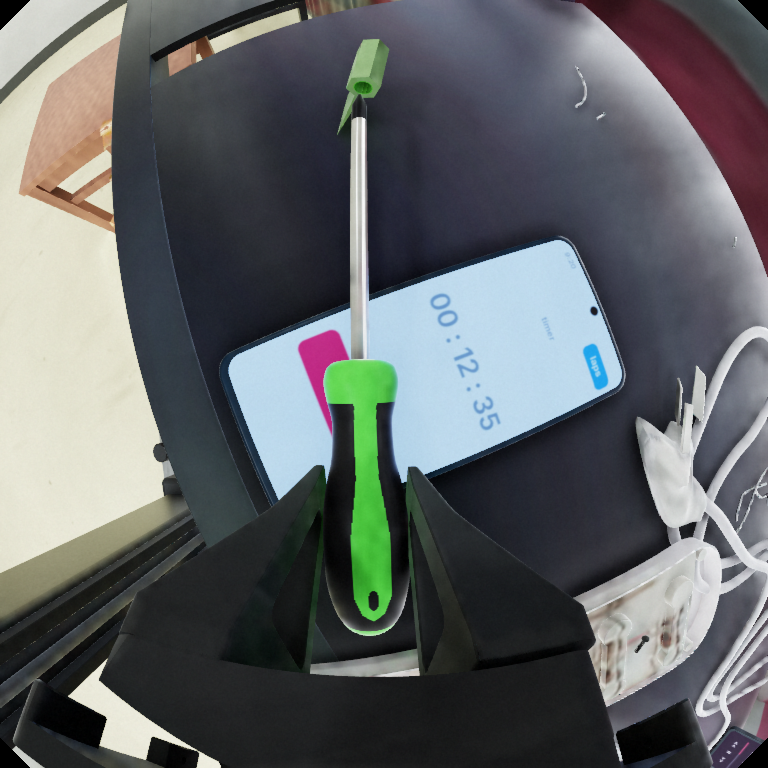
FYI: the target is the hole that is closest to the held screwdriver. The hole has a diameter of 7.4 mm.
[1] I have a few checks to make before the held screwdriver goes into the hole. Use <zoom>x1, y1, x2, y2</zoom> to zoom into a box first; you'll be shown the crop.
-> <zoom>320, 60, 420, 160</zoom>
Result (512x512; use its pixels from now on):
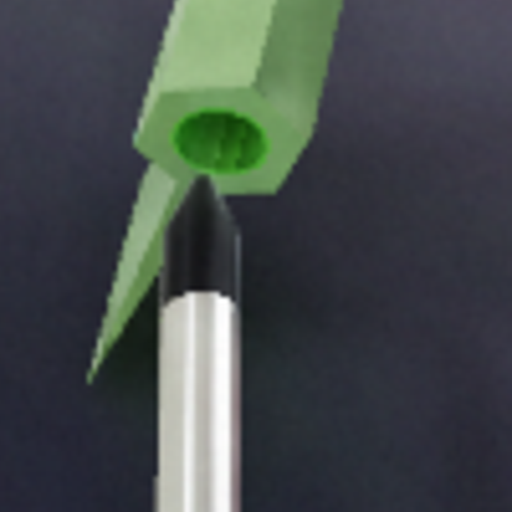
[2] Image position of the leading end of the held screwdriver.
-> (202, 180)
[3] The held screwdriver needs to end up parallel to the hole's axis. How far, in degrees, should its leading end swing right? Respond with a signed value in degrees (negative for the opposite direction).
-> 8
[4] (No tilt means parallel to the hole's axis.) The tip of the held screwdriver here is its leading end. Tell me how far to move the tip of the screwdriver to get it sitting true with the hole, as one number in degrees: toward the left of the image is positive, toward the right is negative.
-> -8°
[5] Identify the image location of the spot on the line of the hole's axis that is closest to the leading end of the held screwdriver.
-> (205, 199)
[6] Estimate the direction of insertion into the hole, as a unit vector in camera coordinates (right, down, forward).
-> [0.12, -0.99, 0.02]
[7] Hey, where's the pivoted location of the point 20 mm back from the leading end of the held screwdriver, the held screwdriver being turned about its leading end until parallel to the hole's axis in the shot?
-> (159, 352)
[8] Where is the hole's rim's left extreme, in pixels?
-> (175, 133)
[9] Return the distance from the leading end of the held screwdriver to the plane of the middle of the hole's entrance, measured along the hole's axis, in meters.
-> 0.0075
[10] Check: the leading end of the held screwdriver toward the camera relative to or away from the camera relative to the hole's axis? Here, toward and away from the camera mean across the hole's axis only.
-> toward
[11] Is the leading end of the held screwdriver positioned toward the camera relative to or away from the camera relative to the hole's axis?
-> toward
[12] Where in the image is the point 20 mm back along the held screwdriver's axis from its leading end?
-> (199, 354)
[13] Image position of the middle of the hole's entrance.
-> (220, 142)
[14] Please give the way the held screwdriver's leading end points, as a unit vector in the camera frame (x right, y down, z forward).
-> [-0.02, -1.00, 0.01]
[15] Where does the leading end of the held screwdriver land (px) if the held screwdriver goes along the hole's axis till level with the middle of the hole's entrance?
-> (217, 123)
